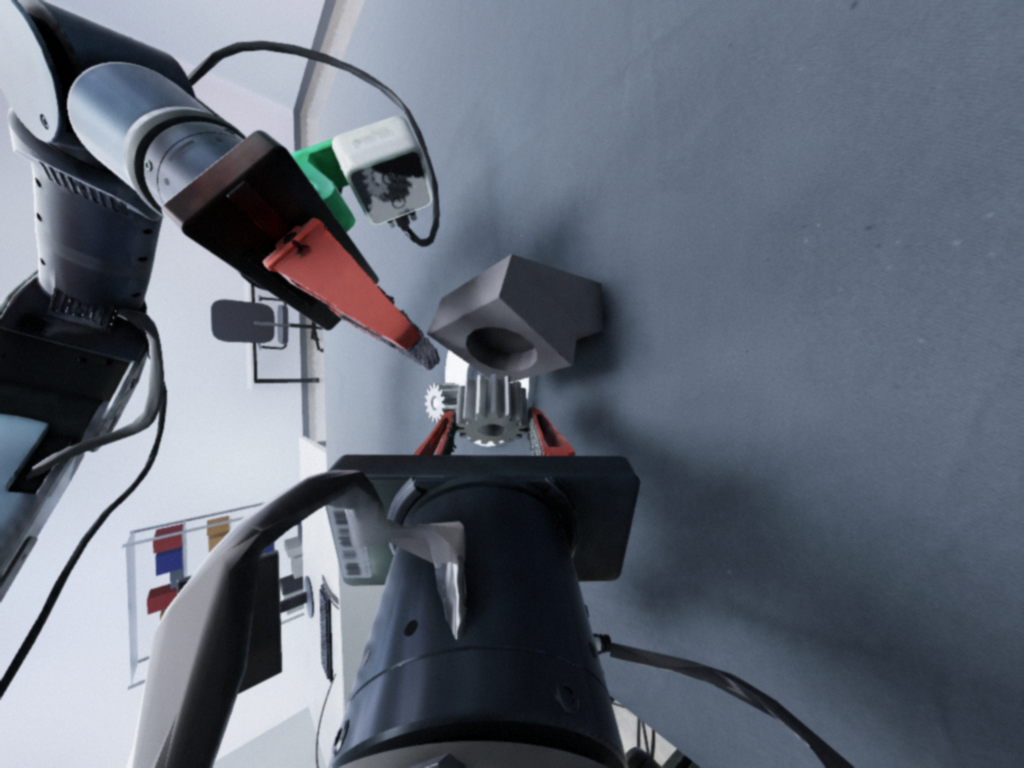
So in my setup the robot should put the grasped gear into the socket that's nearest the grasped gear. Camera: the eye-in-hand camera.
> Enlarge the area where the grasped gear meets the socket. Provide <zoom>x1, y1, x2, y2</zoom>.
<zoom>420, 270, 580, 430</zoom>
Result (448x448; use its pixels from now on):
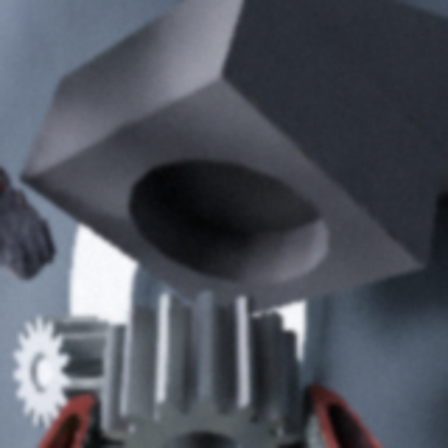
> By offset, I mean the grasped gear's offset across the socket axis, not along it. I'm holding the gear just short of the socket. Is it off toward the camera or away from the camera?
It's off away from the camera.
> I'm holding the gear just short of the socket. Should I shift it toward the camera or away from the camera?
I should shift it toward the camera.
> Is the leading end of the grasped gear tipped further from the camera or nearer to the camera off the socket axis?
Further
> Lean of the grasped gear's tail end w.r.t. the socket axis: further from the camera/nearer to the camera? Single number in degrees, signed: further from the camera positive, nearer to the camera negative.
-6
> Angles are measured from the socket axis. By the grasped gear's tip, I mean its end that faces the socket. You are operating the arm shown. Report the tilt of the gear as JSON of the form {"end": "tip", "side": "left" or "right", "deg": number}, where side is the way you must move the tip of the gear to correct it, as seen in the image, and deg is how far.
{"end": "tip", "side": "right", "deg": 12}
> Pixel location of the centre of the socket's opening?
(227, 227)
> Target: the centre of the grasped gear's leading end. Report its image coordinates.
(202, 345)
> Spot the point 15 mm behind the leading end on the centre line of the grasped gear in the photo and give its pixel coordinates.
(201, 405)
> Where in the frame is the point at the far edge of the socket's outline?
(214, 277)
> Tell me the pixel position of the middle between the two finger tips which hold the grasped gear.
(203, 396)
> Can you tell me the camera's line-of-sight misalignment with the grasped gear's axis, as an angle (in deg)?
58
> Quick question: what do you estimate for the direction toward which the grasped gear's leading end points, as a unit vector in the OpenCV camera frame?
[-0.02, -0.83, 0.55]
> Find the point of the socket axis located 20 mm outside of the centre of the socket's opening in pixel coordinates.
(207, 303)
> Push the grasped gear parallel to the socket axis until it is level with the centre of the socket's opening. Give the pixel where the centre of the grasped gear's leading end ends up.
(225, 259)
